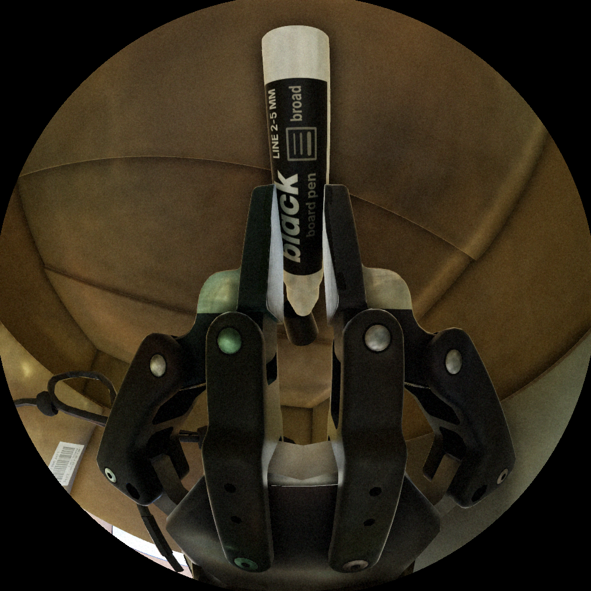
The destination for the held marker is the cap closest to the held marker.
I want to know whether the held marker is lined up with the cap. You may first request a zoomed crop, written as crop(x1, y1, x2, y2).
crop(240, 210, 380, 350)
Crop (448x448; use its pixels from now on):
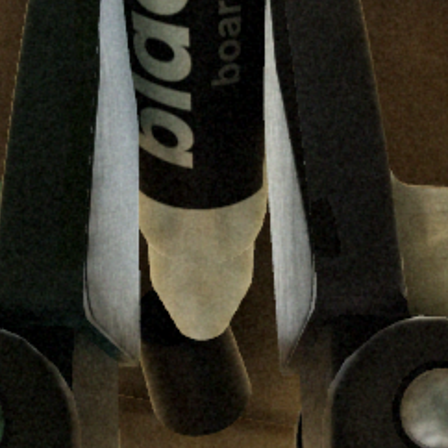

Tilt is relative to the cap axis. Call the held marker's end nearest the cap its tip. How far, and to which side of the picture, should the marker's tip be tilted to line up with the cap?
10° to the right

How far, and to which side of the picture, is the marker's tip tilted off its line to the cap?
10° to the left

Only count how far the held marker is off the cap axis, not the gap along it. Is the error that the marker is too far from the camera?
No

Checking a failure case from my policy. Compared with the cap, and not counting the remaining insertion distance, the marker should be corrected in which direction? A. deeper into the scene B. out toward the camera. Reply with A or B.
A

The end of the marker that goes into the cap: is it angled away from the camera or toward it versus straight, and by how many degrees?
Away from the camera, 3°

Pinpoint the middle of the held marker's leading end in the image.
(202, 319)

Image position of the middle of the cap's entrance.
(175, 312)

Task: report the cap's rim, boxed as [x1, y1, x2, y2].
[132, 281, 219, 347]

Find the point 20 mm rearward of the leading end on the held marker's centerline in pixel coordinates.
(200, 218)

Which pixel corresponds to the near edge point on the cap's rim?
(184, 344)

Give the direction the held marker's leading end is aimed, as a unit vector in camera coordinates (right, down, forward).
[0.03, 0.71, 0.70]

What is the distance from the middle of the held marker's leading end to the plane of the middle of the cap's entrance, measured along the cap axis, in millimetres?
4.3

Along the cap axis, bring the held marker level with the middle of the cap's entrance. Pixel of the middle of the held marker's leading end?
(207, 337)
